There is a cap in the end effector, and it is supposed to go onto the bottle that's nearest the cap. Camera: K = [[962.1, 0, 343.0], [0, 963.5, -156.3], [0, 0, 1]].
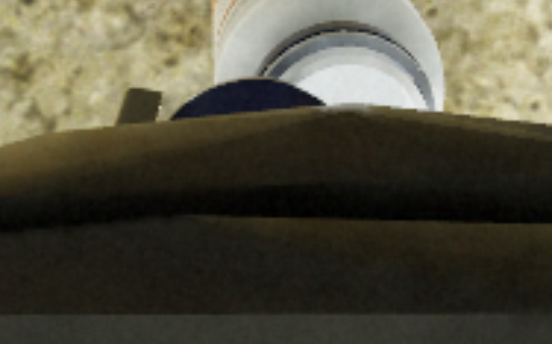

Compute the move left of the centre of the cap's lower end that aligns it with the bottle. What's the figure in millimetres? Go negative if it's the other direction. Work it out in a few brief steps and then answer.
Leading end at (252, 190), bottle at (346, 137)
Gap along the axis ≈ 16.4 mm
Pushed straight on, it lands at (248, 148)
Its miss has a component of 98.7 px left
Scale that way ≈ 5.27 px/mm
Offset = 98.7 / 5.27 = 18.7 mm
Answer: -18.7

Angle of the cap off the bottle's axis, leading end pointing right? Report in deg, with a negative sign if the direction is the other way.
-4

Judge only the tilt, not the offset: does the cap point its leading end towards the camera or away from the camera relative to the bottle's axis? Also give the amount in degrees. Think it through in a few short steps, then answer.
If it were straight, the cap would be seen about 28° from end-on
It's seen about 11° from end-on
Its tail end leans 28 - 11 = 17° towards the camera, so its leading end points away from the camera
Answer: 17° away
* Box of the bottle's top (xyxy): [260, 54, 430, 217]
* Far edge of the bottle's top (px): (362, 215)
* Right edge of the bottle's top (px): (429, 116)
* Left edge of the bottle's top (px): (261, 158)
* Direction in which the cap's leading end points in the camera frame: [-0.15, 0.16, 0.98]
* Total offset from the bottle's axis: 18.9 mm
